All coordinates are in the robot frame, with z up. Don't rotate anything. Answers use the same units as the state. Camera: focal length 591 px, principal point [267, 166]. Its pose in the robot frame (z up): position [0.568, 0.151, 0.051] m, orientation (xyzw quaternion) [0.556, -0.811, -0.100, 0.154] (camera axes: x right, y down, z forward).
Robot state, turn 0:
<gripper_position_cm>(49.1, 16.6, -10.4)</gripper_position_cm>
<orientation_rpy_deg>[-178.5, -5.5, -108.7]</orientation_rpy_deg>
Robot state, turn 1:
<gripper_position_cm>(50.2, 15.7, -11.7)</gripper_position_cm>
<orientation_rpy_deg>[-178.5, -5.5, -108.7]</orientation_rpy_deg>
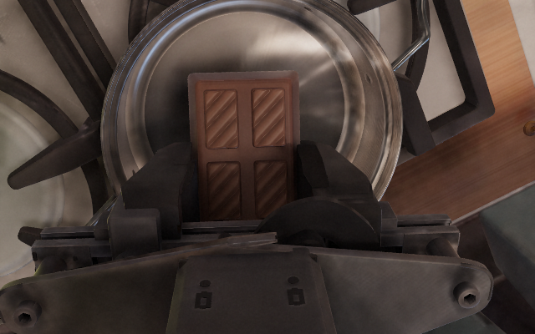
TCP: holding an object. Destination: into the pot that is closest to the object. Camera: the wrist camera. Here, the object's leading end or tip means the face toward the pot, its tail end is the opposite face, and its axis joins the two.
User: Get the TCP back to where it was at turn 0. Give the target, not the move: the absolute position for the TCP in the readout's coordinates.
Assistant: (49.1, 16.6, -10.4)
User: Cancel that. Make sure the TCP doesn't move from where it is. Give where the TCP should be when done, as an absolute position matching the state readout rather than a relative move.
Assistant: (50.2, 15.7, -11.7)
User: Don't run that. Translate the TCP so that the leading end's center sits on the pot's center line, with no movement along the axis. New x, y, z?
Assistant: (51.0, 14.9, -11.7)
